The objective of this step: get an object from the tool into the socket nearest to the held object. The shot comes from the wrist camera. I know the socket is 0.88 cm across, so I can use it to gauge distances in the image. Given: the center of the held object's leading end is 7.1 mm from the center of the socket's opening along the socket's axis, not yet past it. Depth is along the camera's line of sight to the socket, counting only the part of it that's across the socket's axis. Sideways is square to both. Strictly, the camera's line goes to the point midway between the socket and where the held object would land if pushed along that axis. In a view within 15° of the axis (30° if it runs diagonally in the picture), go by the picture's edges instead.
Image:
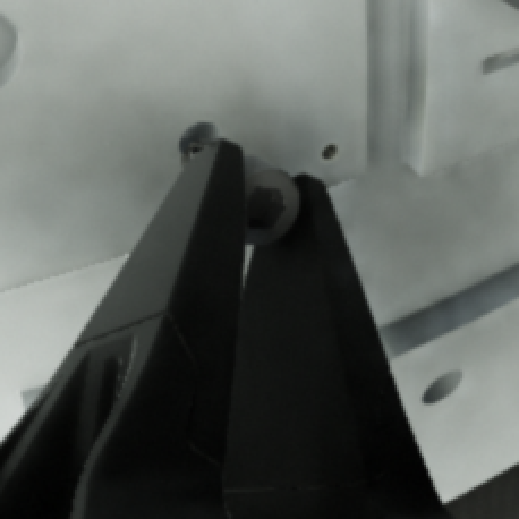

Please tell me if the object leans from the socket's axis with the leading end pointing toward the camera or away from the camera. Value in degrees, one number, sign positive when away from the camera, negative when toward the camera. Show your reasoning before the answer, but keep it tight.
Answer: Leading end at (201, 158)
20 mm back along its center line: (244, 192)
If it were straight, that would be at (240, 220)
The difference has a component of 19.1 px toward the camera
At about 4.32 px/mm, that's 19.1 / 4.32 = 4.4 mm
Its tail end leans asin(4.4 / 20) = 13° that way, so its leading end points away from the camera
Answer: 13
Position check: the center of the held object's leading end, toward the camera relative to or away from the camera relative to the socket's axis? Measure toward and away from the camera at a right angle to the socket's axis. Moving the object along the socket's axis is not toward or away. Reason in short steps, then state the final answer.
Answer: Leading end at (201, 158), socket at (201, 142)
Gap along the axis ≈ 7.1 mm
Pushed straight in, it lands at (189, 139)
Its miss has a component of 8.4 px toward the camera
Scale that way ≈ 4.0 px/mm
Offset = 8.4 / 4.0 = 2.1 mm
Answer: Toward
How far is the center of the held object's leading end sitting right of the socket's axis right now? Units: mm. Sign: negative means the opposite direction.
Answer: -1.6
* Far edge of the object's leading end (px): (212, 174)
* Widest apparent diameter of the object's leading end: 43 px
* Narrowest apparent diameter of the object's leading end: 39 px
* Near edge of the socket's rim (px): (191, 126)
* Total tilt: 15 deg
